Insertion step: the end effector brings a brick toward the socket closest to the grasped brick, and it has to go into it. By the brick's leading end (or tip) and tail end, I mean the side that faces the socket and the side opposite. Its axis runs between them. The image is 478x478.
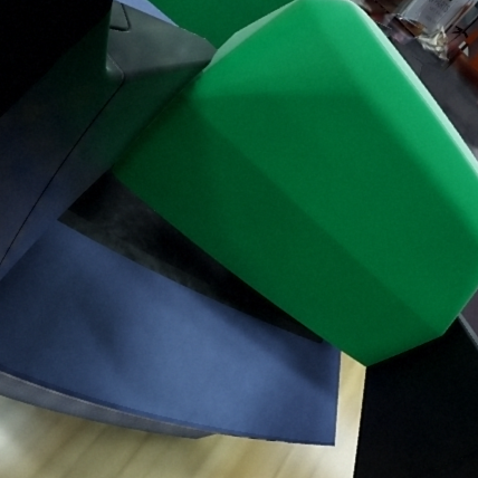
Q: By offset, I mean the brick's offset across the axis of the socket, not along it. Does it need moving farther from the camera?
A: No.

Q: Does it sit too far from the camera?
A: Yes.

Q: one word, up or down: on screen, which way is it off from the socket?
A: down

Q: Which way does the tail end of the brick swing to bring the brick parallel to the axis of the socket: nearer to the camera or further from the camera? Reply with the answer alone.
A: Nearer

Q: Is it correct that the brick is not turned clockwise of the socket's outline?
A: No

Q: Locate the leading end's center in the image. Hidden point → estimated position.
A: (270, 232)

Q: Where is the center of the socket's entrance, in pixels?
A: (219, 210)

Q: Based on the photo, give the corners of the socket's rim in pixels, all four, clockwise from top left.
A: (123, 66), (321, 215), (310, 329), (52, 200)

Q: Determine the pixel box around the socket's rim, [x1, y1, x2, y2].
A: [52, 66, 321, 329]

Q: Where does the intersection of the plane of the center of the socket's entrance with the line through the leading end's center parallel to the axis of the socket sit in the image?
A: (240, 243)
